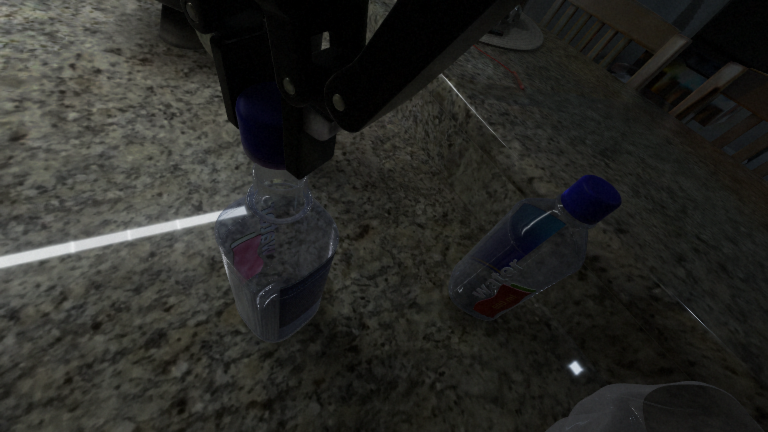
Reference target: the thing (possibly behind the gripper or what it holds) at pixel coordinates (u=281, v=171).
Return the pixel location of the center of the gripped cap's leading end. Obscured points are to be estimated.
[280, 143]
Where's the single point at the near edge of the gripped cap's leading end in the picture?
[280, 170]
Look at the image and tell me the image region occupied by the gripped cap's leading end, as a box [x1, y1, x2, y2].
[242, 119, 316, 170]
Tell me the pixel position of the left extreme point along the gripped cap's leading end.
[242, 141]
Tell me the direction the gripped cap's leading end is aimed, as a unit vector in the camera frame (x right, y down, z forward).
[-0.24, 0.52, 0.82]
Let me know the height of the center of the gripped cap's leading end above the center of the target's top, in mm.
13.3 mm
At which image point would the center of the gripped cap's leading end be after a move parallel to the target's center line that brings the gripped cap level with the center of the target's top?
[280, 165]
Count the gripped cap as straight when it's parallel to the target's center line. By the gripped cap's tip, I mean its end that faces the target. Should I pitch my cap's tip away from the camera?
No.
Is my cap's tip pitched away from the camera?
Yes.
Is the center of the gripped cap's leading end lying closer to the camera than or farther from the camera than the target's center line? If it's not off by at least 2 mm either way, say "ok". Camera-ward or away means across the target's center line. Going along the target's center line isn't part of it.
farther
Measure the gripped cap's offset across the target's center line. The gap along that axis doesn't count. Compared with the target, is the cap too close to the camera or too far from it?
Too far
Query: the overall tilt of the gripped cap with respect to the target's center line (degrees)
6°
